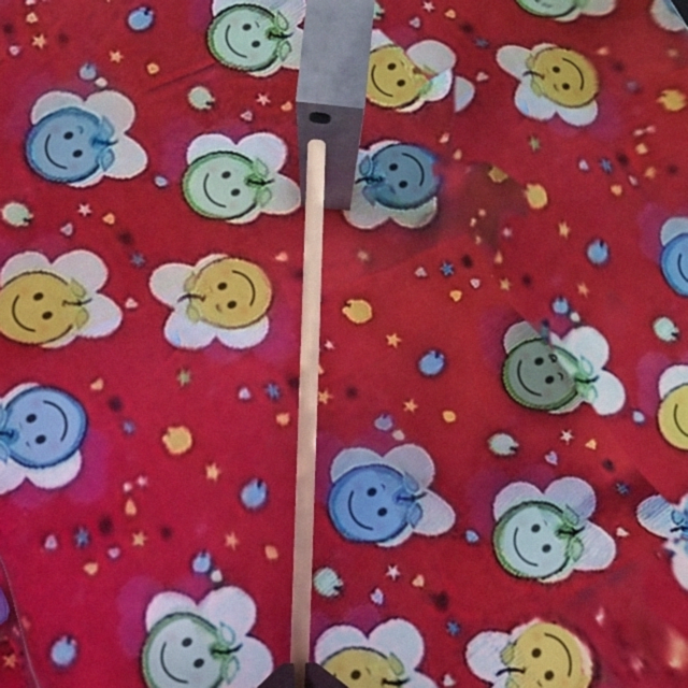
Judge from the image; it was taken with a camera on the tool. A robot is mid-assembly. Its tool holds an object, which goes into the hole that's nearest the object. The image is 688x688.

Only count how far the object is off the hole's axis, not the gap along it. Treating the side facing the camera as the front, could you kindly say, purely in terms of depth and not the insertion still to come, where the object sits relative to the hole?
Behind it
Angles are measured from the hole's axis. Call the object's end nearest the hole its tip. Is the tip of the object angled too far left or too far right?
Too far left
